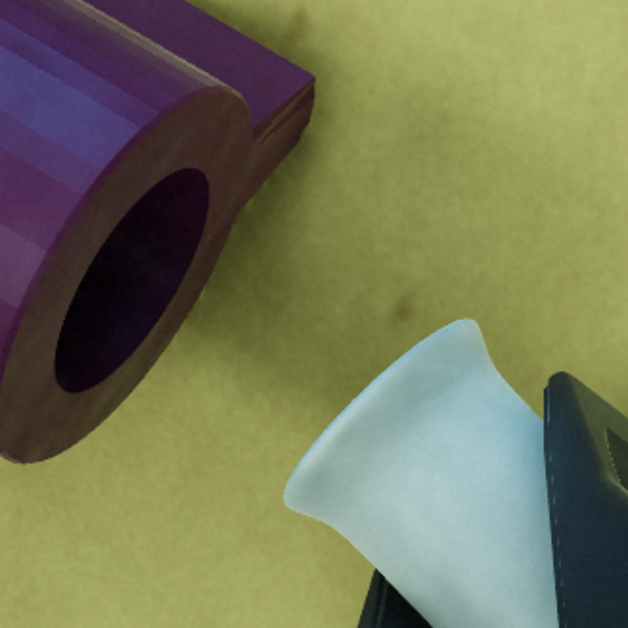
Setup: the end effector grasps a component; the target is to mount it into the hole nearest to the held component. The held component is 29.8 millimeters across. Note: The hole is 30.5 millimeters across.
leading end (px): [376, 408]
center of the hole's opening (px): [135, 282]
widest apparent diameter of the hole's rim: 259 px
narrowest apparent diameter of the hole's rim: 88 px
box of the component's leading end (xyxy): [279, 315, 470, 500]
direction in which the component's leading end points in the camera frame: [-0.70, -0.71, 0.11]
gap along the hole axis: 33.0 mm
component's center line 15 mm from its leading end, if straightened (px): [489, 476]
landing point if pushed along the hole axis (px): [132, 262]
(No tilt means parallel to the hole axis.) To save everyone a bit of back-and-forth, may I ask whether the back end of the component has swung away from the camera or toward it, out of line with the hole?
Toward
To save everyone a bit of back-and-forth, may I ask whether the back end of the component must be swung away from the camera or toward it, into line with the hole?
Away
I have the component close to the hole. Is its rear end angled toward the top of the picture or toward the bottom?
Bottom
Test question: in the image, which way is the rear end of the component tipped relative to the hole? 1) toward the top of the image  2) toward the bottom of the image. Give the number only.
2
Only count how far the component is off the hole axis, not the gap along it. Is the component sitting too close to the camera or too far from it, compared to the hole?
Too close
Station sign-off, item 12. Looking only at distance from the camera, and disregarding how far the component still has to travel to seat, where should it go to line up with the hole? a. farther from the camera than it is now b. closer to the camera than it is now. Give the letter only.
a
